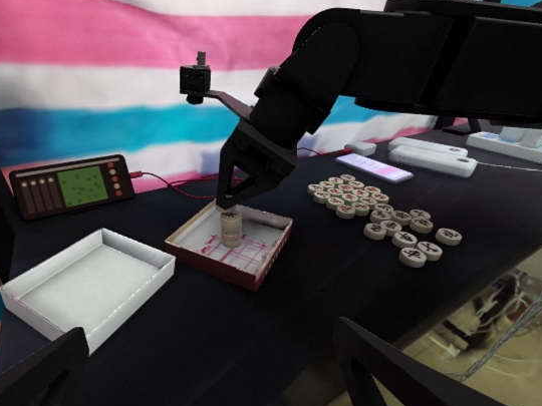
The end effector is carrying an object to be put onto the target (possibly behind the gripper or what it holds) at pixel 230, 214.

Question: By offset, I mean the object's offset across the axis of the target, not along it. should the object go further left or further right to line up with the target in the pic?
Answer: further right
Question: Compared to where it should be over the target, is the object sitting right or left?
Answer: left
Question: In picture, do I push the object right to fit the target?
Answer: Yes
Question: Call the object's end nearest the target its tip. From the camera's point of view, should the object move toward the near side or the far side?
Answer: Toward the near side.
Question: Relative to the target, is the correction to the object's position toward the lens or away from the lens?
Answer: Toward the lens
